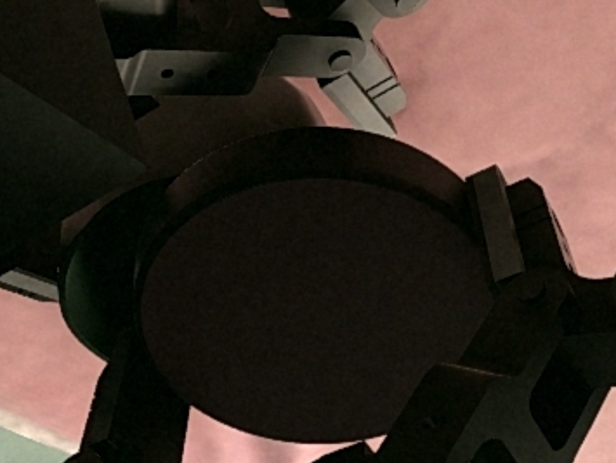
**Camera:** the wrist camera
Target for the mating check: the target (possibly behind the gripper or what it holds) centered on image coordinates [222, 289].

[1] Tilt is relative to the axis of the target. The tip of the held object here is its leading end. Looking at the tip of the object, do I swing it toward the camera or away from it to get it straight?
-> Toward
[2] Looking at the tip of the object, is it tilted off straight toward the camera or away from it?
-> Away
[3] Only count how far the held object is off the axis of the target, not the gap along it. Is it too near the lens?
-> Yes
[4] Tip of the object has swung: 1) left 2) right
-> 2
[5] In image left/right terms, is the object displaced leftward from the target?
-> No
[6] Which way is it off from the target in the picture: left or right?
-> Right
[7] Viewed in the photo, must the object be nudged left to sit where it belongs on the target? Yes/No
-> Yes
